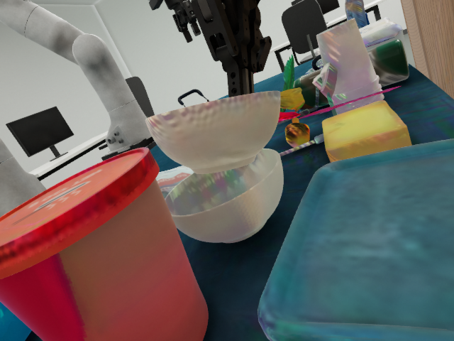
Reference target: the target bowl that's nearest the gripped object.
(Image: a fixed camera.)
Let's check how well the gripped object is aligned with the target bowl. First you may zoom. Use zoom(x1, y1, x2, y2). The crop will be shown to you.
zoom(80, 40, 360, 320)
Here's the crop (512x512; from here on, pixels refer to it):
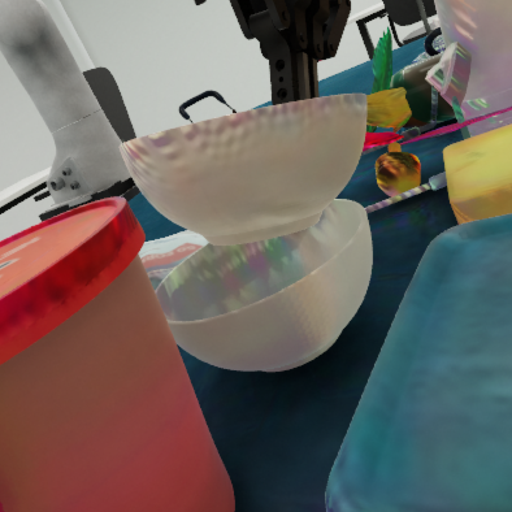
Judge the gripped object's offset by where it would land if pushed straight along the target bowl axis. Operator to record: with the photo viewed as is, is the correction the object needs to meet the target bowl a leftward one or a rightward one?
Leftward
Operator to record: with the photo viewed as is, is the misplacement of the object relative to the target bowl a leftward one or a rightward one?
Rightward
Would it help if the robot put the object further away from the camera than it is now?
Yes
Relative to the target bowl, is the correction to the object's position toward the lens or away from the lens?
Away from the lens
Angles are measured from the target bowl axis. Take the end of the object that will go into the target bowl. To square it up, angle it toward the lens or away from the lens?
Away from the lens
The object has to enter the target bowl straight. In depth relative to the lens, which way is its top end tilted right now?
Away from the lens
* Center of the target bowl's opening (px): (253, 254)
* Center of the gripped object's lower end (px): (264, 232)
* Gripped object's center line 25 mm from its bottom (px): (253, 184)
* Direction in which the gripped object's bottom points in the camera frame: [0.22, 0.96, 0.14]
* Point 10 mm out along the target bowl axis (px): (245, 238)
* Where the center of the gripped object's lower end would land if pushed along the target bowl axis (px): (272, 248)
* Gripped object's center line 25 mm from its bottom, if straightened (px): (243, 188)
